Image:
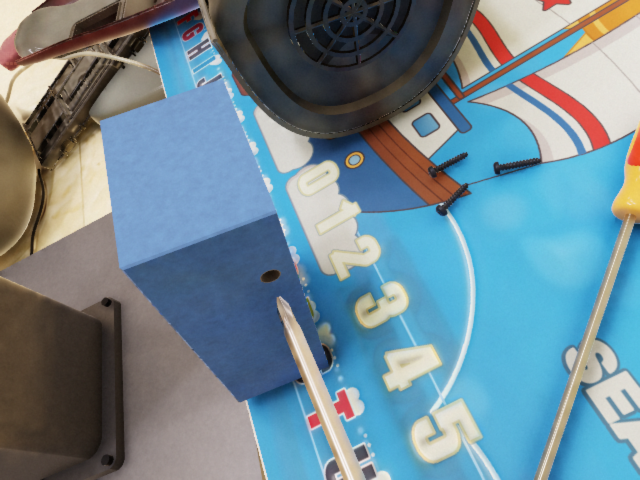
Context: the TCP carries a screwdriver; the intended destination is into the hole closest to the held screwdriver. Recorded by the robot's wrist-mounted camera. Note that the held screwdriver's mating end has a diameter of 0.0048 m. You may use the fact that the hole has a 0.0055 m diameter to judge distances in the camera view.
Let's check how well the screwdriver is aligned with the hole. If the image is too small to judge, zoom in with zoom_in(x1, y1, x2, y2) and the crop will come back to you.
zoom_in(220, 250, 380, 410)
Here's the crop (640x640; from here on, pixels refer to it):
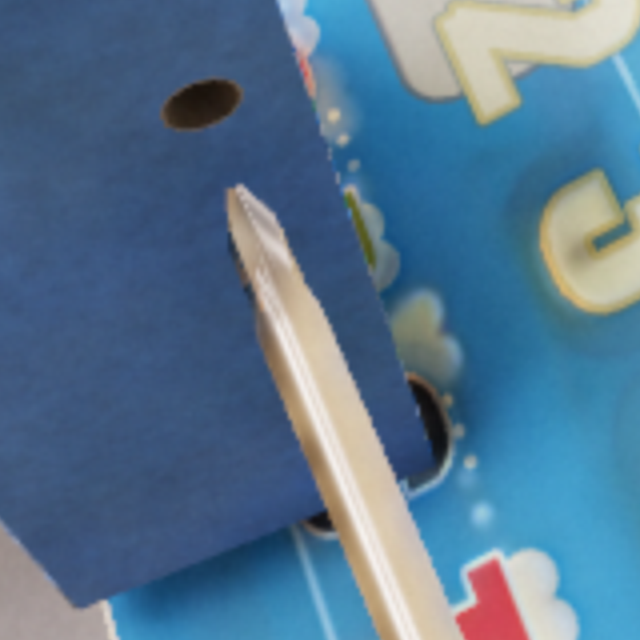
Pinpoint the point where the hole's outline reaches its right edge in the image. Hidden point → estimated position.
[239, 91]
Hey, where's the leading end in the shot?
[233, 189]
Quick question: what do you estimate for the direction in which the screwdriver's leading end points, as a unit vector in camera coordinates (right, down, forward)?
[-0.39, -0.78, 0.50]
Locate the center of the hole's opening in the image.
[201, 105]
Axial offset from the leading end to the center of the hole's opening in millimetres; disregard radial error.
5 mm
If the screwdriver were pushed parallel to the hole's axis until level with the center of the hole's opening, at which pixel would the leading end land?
[214, 136]
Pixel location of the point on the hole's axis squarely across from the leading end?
[221, 159]
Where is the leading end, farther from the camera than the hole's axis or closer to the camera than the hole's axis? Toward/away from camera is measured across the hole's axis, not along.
Farther
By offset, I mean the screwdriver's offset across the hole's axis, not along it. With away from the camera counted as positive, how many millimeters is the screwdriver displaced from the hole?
4 mm
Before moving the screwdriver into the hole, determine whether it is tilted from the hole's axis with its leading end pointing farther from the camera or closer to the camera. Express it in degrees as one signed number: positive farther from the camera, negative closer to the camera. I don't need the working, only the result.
-5.3
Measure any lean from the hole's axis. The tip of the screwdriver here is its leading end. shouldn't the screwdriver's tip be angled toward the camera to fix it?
no
